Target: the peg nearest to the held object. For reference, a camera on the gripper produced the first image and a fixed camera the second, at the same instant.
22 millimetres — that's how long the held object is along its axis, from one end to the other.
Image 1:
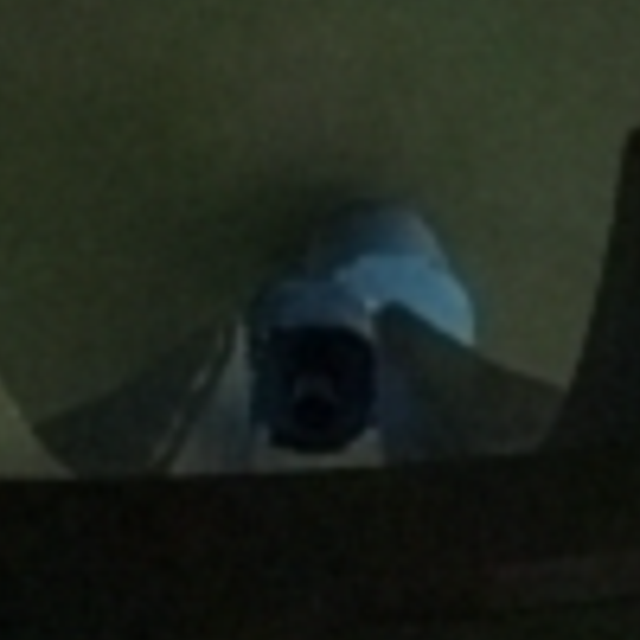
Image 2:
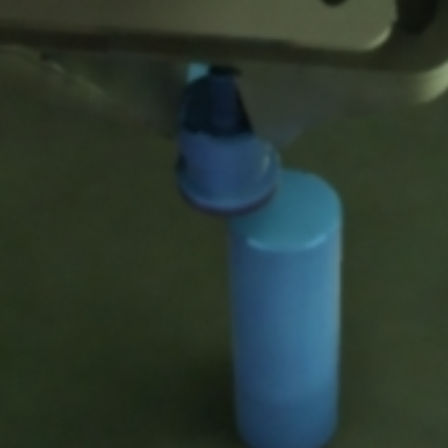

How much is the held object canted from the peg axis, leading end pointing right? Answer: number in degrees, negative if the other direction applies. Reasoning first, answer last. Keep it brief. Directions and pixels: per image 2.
Leading end at (228, 179)
20 mm back along its center line: (222, 80)
If it were straight, that would be at (224, 71)
The difference has a component of 1.8 px left
At about 7.73 px/mm, that's 1.8 / 7.73 = 0.2 mm
Its back end leans asin(0.2 / 20) = 1° that way, so its leading end points right
Answer: +1

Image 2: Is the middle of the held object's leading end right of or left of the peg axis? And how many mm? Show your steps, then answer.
Leading end at (228, 179), peg at (284, 207)
Gap along the axis ≈ 4.7 mm
Pushed straight on, it lands at (229, 203)
Its miss has a component of 54.6 px left
Scale that way ≈ 7.17 px/mm
Offset = 54.6 / 7.17 = 7.6 mm
Answer: Left, 7.6 mm

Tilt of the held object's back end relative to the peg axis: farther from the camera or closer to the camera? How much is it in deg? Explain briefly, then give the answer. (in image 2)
If it were straight, the held object would be seen about 45° from end-on
It's seen about 40° from end-on
Its back end leans 45 - 40 = 5° closer to the camera, so its leading end points farther from the camera
Answer: Closer, 5°
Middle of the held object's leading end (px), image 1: (310, 344)
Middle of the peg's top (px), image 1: (390, 330)
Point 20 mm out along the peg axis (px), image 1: (402, 371)
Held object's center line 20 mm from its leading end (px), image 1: (313, 406)
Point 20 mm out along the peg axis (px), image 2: (283, 102)
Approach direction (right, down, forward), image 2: [-0.03, 0.69, 0.72]
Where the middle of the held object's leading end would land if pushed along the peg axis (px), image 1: (310, 335)

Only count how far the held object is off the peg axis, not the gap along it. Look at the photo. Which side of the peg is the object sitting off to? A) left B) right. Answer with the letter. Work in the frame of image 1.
A

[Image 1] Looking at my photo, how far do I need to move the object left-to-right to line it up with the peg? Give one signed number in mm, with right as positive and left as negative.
+7.7 mm

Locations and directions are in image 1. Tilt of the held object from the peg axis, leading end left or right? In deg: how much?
0°
